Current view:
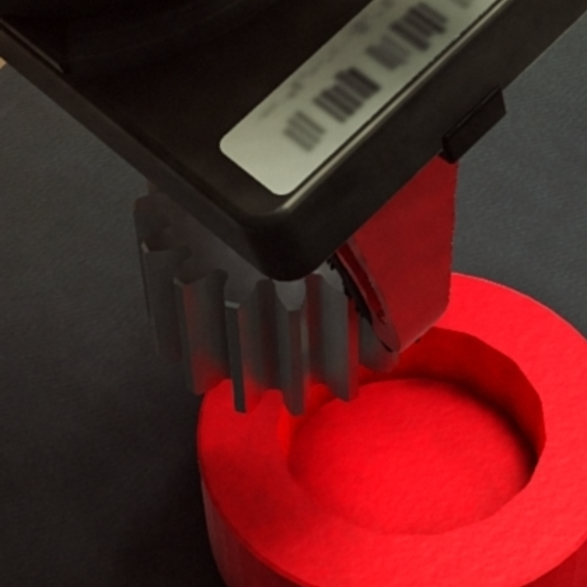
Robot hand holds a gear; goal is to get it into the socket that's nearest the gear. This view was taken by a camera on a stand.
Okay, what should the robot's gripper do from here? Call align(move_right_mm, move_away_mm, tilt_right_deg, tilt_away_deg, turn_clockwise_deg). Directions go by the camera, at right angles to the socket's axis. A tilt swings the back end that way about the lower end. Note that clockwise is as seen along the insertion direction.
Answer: align(20.4, -2.6, -1, 1, 0)
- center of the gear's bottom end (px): (283, 312)
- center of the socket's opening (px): (412, 425)
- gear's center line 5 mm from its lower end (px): (282, 291)
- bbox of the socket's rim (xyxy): [277, 324, 544, 535]
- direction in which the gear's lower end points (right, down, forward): [-0.03, 0.65, 0.76]
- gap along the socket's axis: 27.0 mm
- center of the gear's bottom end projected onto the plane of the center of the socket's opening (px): (291, 417)
